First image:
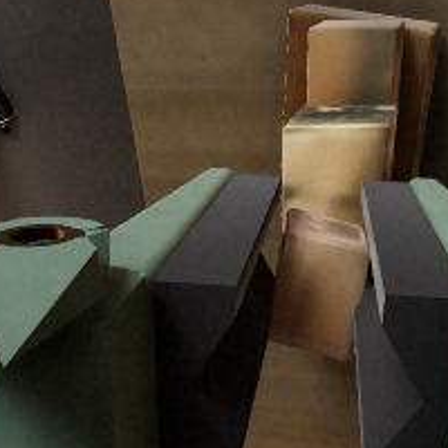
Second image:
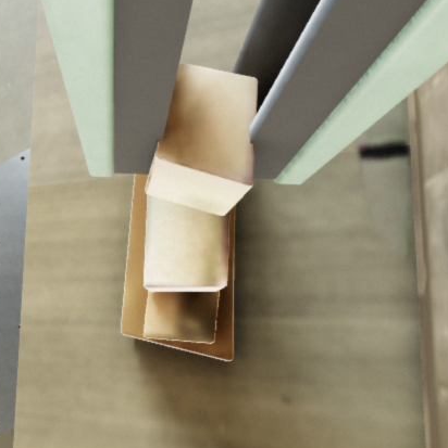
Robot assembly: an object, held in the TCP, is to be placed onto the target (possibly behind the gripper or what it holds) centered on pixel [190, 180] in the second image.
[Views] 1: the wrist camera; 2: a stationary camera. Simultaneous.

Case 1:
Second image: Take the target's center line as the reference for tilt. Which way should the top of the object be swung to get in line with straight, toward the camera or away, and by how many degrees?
Toward the camera, 7.7°
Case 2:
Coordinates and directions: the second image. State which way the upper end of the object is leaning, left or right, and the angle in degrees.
Right, 9.9 degrees
